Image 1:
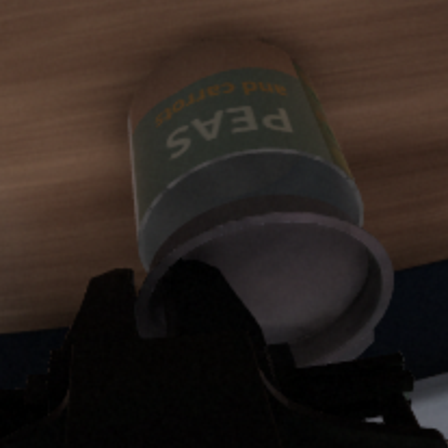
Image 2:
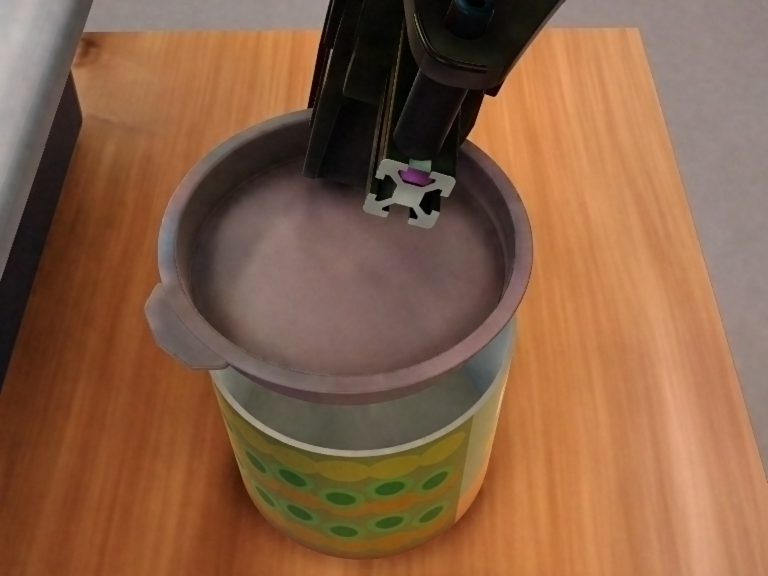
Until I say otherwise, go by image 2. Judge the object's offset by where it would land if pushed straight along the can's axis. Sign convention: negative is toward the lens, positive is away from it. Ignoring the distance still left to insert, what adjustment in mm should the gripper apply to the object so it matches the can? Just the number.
-0.8

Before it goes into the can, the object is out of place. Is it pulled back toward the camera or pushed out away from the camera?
Pushed out

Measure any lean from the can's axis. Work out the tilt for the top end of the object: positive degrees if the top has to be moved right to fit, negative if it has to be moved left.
-2°

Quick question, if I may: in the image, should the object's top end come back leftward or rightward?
It should come back 2° leftward.

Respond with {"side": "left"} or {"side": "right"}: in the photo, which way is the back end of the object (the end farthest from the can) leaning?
{"side": "right"}

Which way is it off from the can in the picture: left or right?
Left

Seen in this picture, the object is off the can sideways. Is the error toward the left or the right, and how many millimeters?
Toward the left, 1.7 mm
